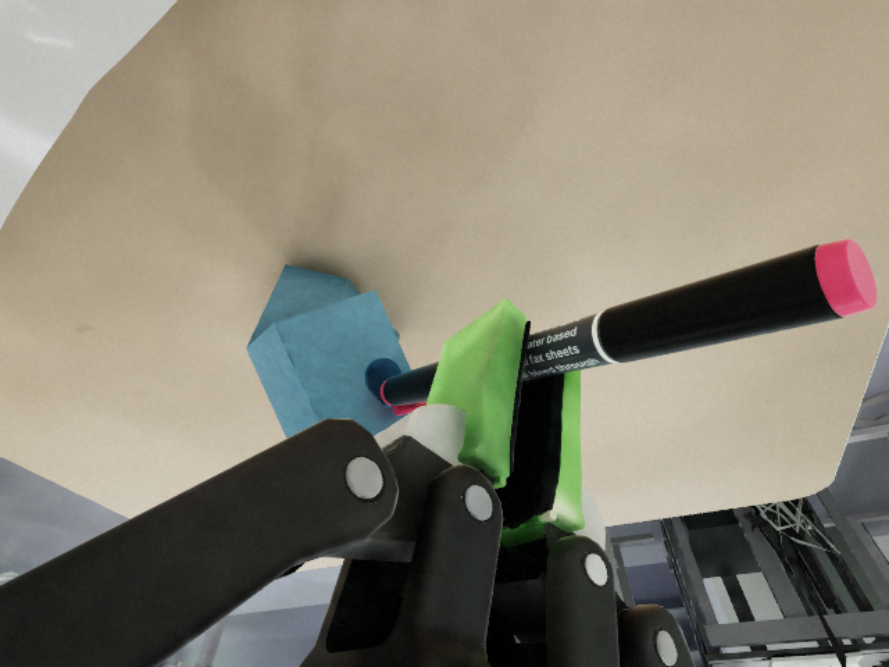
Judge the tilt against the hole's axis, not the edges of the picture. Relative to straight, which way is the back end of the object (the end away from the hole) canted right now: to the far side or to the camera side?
Camera side
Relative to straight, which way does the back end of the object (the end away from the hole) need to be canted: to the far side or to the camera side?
Far side
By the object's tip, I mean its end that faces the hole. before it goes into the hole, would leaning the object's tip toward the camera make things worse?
no
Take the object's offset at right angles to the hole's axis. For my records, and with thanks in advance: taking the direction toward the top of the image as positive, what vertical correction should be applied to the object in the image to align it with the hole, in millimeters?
+5.8 mm
